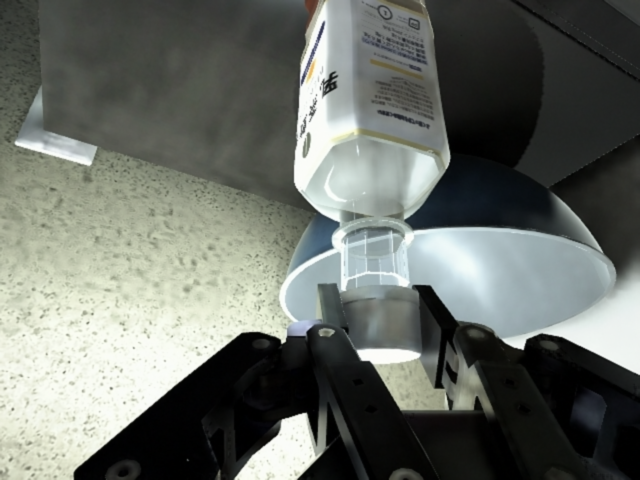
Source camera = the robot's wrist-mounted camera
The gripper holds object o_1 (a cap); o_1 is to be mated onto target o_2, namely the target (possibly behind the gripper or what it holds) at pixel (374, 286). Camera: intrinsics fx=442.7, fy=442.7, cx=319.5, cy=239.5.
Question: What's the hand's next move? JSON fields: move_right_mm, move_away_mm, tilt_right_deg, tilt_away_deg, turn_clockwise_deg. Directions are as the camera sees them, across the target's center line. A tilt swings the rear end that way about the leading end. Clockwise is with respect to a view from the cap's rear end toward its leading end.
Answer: {"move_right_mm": -0.4, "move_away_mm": 1.9, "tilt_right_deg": -1, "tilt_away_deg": -4, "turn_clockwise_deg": 0}
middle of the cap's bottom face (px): (376, 298)
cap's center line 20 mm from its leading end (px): (379, 352)
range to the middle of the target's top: 17.2 cm
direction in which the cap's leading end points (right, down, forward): [0.00, -0.90, 0.43]
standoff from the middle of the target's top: 6 mm
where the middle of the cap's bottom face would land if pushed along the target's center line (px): (375, 284)
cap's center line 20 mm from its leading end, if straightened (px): (378, 351)
